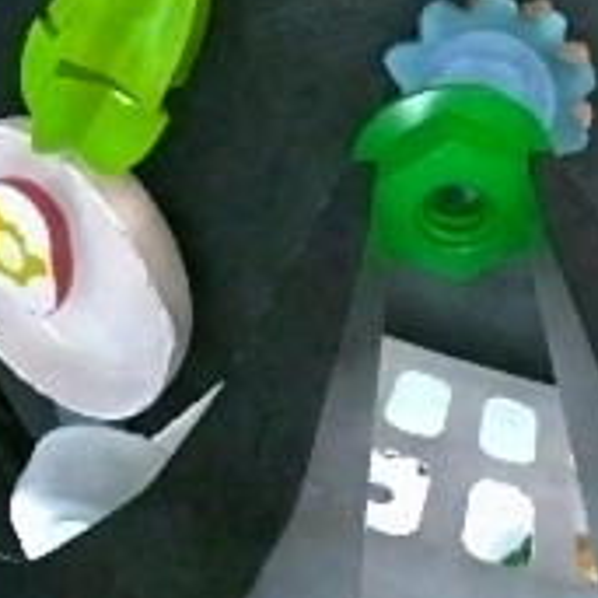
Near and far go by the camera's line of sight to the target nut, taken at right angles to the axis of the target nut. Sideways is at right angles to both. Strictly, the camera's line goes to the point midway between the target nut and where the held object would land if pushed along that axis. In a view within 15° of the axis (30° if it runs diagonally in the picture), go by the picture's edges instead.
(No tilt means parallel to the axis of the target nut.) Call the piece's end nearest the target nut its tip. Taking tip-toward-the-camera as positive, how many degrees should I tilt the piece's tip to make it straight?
-9.9 degrees

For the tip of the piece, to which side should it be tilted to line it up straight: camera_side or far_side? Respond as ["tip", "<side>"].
["tip", "far_side"]

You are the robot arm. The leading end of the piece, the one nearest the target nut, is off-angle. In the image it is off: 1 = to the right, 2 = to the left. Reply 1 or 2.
2

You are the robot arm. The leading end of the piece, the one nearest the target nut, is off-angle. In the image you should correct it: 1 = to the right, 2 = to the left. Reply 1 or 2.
1
